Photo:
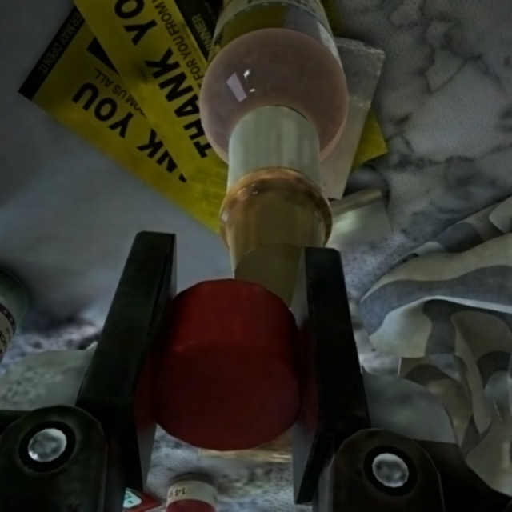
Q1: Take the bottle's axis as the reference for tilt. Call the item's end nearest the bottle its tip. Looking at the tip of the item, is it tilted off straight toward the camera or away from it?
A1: Away
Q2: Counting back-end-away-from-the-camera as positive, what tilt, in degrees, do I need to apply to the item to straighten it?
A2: 5 degrees
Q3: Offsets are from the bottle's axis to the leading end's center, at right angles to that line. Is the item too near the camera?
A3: Yes
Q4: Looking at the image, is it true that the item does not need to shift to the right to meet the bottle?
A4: No
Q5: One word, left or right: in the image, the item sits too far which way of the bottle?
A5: left
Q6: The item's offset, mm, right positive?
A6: -8.8 mm
